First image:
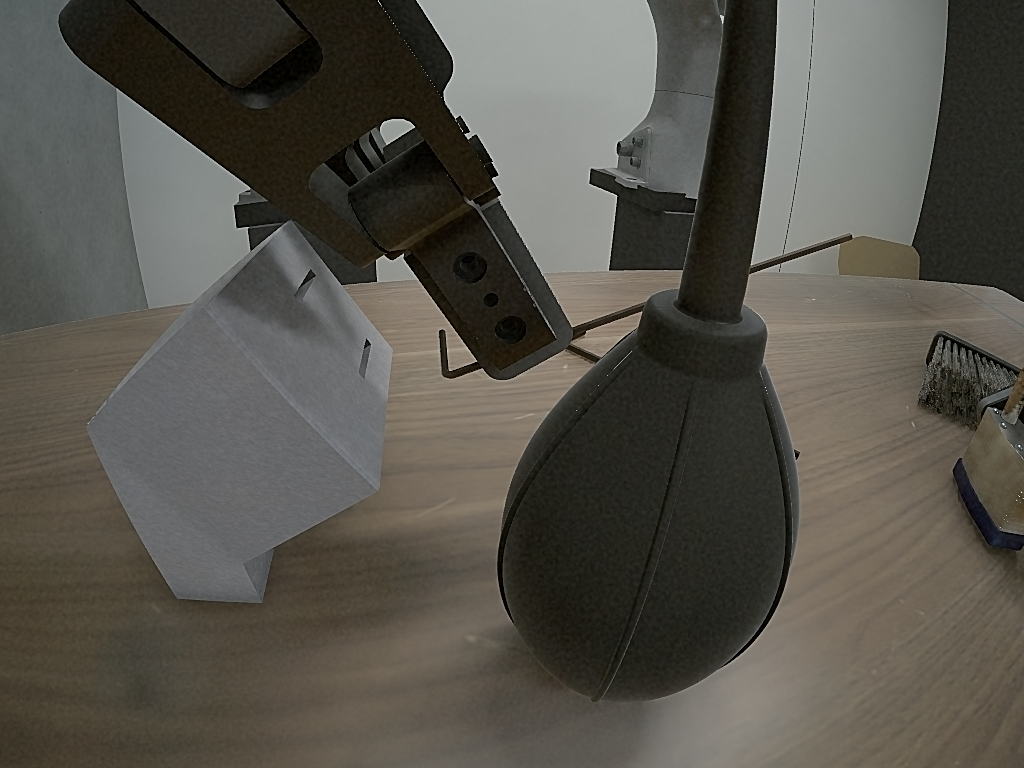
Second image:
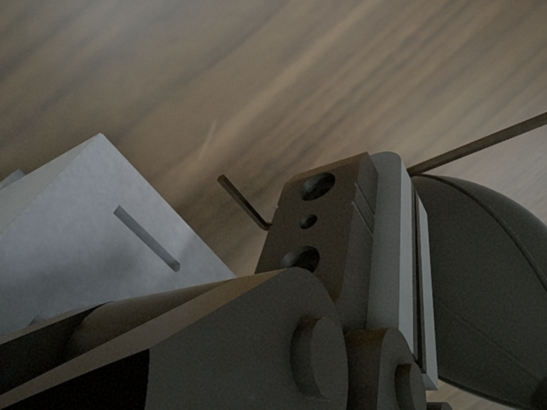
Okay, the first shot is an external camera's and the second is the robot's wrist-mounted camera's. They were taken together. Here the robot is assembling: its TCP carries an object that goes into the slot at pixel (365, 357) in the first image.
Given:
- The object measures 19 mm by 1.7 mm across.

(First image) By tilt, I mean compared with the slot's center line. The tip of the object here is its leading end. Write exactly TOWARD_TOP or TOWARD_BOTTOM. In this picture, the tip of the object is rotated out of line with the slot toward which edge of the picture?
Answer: TOWARD_TOP
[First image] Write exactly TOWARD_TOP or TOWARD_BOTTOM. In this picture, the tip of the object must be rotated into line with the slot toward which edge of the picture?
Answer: TOWARD_BOTTOM
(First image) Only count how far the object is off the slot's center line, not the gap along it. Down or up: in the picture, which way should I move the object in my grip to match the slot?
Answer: up
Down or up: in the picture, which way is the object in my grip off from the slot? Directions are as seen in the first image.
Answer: down
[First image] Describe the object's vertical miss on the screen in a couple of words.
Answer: Too far down
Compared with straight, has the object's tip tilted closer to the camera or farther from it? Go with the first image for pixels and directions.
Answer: Closer to the camera.
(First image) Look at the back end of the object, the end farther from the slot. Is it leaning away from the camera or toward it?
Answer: Away
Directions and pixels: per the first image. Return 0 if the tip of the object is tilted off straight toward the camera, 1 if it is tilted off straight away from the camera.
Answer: 0
